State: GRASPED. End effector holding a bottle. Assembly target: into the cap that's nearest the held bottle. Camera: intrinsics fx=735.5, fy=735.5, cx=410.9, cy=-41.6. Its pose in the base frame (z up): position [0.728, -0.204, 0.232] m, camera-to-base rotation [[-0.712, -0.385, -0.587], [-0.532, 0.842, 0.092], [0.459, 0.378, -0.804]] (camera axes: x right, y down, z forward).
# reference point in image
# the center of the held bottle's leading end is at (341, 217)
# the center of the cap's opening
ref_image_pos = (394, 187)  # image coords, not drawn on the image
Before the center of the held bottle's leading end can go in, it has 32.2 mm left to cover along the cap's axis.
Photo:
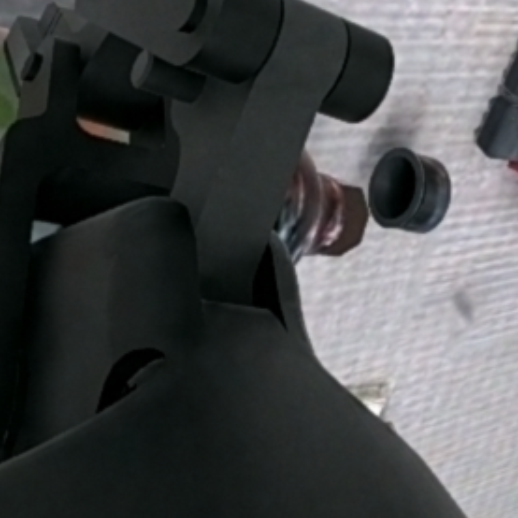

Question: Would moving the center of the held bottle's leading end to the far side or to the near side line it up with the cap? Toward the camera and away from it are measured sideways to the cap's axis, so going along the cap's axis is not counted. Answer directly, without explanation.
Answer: Far side
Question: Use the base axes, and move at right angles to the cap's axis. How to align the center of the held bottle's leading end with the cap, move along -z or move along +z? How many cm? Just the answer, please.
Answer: -z, 1.87 cm
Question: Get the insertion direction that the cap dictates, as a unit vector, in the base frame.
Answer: [-1.00, 0.00, -0.01]
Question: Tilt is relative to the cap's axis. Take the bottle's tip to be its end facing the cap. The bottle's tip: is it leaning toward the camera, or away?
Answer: away
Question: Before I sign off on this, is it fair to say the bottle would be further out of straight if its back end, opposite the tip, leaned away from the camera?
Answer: No
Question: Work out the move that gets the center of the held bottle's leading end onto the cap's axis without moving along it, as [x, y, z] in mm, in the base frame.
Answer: [0.2, -6.1, -18.7]
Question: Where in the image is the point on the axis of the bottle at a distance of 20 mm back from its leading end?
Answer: (300, 211)
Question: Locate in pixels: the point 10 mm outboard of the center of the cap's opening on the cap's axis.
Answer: (375, 182)
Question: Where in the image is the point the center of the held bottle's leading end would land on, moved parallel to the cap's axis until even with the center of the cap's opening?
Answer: (408, 232)
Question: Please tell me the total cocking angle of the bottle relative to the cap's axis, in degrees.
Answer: 10°
